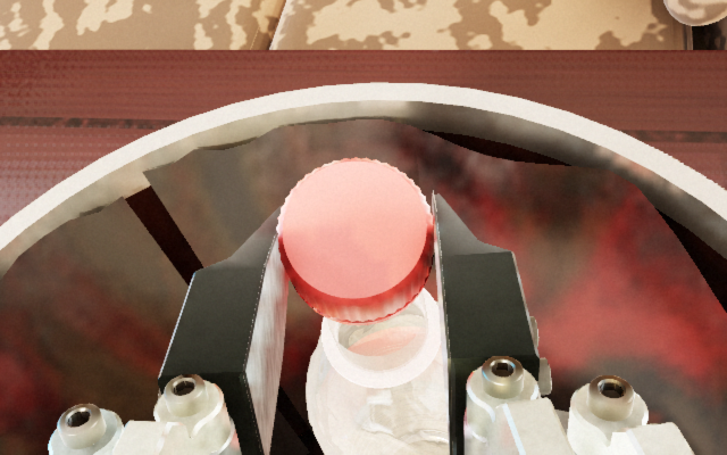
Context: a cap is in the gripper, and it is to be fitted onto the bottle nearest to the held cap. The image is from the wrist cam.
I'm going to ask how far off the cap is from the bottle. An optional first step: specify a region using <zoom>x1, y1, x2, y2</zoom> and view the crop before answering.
<zoom>210, 65, 600, 455</zoom>
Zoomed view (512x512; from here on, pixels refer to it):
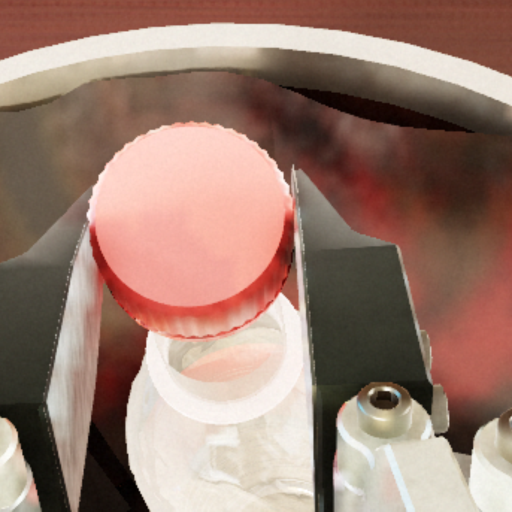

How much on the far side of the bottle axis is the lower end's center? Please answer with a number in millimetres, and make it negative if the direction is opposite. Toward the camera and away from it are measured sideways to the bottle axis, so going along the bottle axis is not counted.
-3.8

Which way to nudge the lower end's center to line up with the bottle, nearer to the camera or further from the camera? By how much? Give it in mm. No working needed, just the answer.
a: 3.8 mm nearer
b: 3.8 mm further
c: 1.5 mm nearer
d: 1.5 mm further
b

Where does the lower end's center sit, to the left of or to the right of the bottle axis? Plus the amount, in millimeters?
Right, 0.1 mm

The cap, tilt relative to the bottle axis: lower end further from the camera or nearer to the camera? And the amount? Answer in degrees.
Further, 14.8 degrees
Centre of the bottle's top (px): (224, 344)
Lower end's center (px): (196, 248)
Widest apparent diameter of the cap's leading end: 190 px
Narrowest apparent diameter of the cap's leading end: 181 px
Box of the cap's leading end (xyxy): [102, 159, 292, 342]
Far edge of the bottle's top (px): (204, 277)
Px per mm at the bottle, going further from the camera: 4.5
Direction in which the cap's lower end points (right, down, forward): [0.06, 0.32, 0.95]
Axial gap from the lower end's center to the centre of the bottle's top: 44.8 mm
